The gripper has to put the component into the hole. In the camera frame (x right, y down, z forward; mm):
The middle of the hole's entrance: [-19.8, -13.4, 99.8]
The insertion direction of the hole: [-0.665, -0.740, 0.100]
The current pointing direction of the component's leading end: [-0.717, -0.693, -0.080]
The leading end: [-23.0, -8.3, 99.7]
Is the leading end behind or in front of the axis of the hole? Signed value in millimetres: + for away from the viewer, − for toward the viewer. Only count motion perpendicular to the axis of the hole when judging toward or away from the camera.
1

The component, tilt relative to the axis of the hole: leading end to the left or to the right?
Left

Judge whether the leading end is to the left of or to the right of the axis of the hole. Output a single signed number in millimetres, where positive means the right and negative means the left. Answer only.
-6

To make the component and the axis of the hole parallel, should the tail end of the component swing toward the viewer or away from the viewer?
Toward
